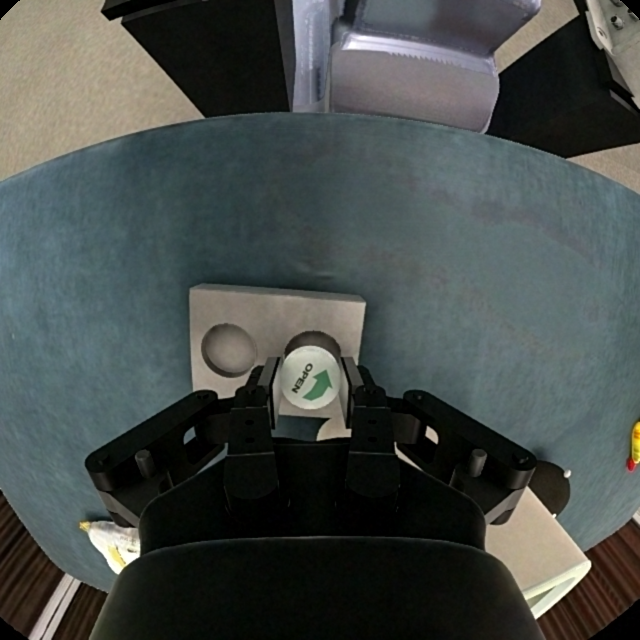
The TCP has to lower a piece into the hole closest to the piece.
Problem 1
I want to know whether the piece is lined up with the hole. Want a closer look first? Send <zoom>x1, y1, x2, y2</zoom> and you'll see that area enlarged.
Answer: <zoom>240, 310, 360, 430</zoom>
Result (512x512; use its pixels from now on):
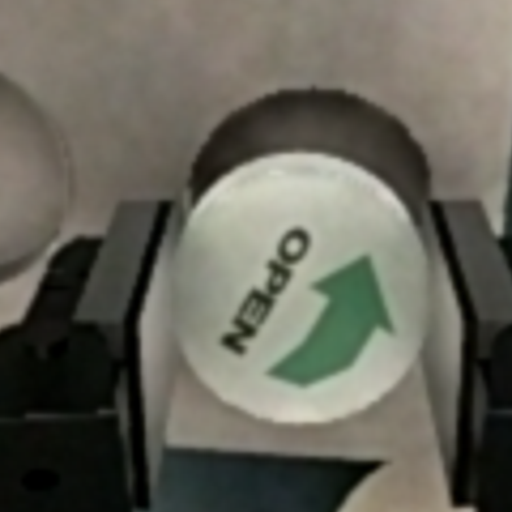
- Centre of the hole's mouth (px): (310, 208)
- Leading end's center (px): (299, 275)
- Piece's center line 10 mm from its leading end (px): (300, 292)
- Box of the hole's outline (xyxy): [185, 88, 435, 320]
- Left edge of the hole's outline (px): (184, 210)
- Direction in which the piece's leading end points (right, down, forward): [-0.04, -0.03, 1.00]
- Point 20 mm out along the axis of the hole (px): (312, 266)
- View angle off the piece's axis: 12 degrees
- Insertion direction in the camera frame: [-0.04, -0.24, 0.97]
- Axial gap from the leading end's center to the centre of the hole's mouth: 17.1 mm
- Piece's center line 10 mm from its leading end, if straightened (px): (300, 309)
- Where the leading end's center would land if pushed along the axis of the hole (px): (299, 225)
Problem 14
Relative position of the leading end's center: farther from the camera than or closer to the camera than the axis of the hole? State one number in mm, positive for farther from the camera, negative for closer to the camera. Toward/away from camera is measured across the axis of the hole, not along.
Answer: 2.6
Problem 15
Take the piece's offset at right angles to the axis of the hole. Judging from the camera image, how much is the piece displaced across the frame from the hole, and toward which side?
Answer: 1.7 mm toward the left
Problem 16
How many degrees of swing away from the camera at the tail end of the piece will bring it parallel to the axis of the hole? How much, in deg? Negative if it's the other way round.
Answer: 13
